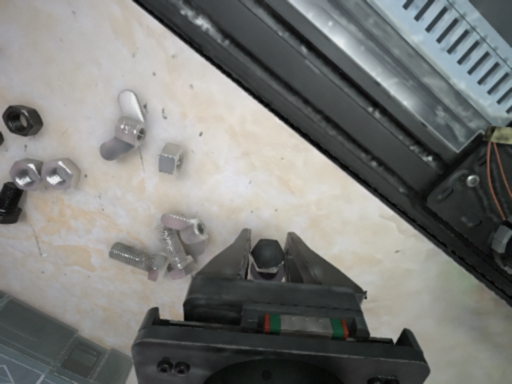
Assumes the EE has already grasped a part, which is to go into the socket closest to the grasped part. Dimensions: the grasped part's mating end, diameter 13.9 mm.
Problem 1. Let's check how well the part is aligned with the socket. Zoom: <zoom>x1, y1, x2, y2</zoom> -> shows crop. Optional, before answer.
<zoom>220, 210, 320, 310</zoom>
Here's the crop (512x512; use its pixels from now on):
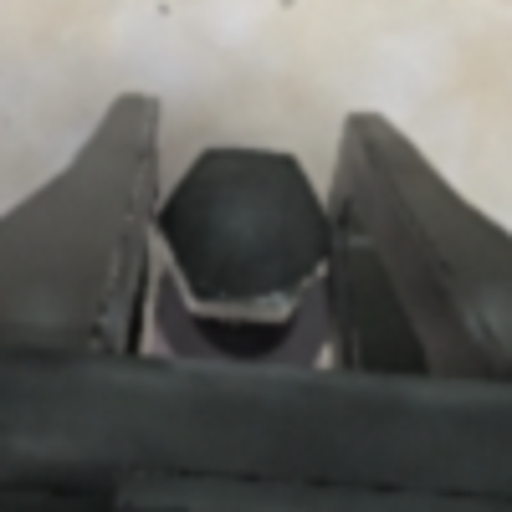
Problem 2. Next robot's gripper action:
Tilt the part's rear end 14.4° to the far side, pivoting on its leading end. Shift the part 1.8 mm right and 2.4 mm to the far side. Then slide it straight in.
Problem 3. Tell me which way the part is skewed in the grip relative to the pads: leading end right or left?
right
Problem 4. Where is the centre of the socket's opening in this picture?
[243, 305]
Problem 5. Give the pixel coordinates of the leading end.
[235, 288]
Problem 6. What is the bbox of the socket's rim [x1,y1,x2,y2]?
[189, 257, 297, 357]
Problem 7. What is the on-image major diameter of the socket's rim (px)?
109 px
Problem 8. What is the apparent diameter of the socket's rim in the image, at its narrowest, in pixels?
98 px
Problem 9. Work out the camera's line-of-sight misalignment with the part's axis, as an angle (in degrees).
14.5°
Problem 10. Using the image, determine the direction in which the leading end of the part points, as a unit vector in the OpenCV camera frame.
[-0.02, 0.50, 0.87]
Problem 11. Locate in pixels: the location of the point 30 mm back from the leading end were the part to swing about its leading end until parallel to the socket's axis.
[255, 183]
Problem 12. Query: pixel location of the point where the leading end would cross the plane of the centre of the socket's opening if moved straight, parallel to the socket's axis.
[230, 316]
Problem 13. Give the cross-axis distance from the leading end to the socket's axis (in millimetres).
3.0 mm
